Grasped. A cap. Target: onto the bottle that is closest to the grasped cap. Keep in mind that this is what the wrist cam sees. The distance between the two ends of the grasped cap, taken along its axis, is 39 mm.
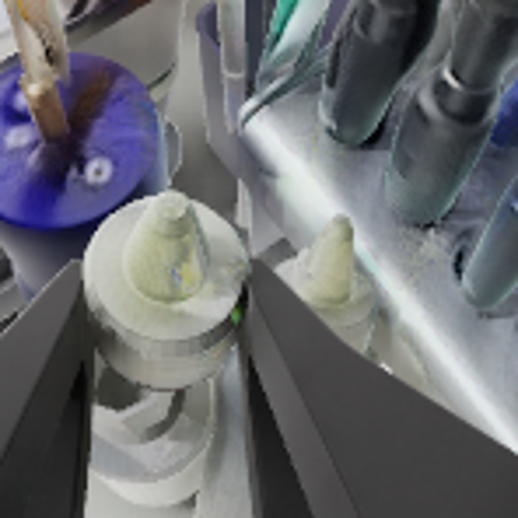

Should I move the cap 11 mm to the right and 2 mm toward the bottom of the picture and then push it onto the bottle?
Not yet. That move goes the wrong way. Tilt the cap's tail end 6 deg to the left and 3 deg toward the bottom of the picture, pivoting on its leading end. Shift the cap 11 mm to the left and 2 mm toward the bottom of the picture. Then guide it straight on.
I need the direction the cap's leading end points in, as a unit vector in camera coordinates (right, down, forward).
[0.02, 0.58, 0.81]
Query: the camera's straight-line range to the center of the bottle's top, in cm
14.9 cm
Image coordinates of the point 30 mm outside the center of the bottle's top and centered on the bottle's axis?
x=87, y=327
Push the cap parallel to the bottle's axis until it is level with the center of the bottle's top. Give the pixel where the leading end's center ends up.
x=176, y=360
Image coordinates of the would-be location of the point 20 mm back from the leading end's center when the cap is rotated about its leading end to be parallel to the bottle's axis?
x=147, y=278
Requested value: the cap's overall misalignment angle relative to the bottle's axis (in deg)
7
